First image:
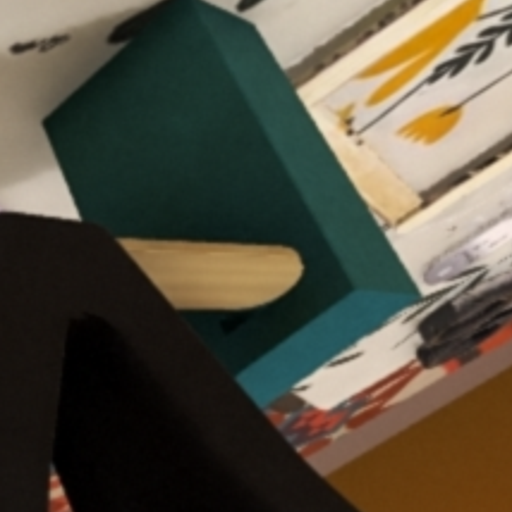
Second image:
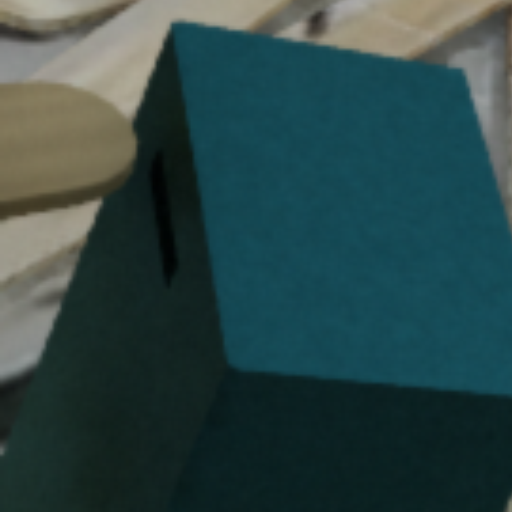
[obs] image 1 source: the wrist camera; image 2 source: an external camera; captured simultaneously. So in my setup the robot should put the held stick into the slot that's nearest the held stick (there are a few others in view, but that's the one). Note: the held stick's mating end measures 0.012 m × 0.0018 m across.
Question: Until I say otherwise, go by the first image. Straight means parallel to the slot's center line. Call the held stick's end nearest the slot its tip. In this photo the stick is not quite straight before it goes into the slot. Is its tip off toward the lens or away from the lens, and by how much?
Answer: Toward the lens, 20°
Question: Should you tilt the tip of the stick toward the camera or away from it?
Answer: away
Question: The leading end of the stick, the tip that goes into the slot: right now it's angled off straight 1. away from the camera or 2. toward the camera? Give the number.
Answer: 2
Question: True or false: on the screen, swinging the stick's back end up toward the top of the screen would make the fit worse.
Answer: False
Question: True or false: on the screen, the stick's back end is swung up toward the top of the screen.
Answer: False
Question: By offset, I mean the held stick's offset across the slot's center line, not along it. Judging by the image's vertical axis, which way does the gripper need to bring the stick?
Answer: Down
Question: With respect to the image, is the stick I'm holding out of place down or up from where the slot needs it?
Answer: up
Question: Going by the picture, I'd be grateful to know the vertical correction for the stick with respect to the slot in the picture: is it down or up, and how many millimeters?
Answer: Down, 3.6 mm
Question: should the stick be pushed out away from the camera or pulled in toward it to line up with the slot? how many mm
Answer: pushed out away from the camera, 7.0 mm
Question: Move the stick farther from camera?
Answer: Yes
